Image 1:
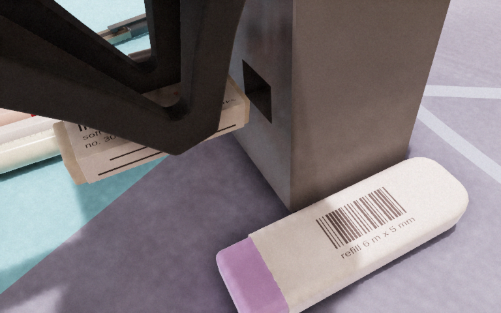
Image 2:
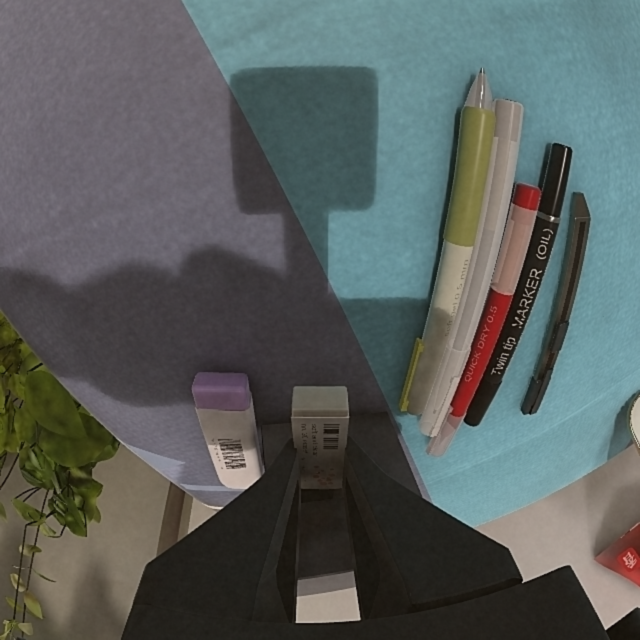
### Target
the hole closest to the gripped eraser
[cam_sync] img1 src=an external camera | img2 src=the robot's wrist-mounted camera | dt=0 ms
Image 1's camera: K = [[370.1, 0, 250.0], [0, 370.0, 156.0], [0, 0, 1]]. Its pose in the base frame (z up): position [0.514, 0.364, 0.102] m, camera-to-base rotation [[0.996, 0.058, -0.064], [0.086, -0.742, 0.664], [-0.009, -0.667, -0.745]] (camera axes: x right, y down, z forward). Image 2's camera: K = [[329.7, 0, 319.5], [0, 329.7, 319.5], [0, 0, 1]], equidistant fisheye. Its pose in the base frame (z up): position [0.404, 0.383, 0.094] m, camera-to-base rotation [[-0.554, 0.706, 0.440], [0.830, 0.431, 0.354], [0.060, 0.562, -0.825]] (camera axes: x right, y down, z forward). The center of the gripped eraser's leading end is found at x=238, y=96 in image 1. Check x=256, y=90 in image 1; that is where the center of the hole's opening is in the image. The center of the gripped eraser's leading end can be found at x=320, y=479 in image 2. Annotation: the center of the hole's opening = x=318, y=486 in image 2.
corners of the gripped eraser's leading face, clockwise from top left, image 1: x=226, y=69, x=251, y=100, x=249, y=123, x=226, y=92
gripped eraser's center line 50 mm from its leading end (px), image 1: x=67, y=153
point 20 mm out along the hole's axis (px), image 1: x=195, y=109
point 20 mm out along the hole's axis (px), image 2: x=321, y=462
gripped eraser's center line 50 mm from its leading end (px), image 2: x=320, y=399
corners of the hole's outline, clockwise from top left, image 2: x=293, y=475, x=338, y=470, x=345, y=496, x=297, y=503
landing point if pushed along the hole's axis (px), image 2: x=319, y=486
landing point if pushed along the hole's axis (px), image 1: x=256, y=90

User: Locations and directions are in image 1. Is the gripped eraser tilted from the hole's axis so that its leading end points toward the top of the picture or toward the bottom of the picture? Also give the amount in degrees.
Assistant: up, 1 deg

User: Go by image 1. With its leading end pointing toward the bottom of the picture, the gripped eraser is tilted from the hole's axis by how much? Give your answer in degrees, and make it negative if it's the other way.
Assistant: -1

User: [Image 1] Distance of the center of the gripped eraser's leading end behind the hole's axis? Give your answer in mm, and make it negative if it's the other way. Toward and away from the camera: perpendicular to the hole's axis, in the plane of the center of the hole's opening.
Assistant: 0.4

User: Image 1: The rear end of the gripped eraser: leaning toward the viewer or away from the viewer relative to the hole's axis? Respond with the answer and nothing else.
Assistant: toward

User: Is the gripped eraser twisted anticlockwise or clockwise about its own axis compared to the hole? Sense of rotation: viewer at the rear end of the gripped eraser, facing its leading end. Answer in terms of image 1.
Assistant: clockwise

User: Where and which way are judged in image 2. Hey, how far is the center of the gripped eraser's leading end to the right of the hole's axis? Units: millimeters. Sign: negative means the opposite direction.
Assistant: 0.3

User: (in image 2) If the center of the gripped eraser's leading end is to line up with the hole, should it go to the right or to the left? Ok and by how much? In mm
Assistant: left, 0.3 mm
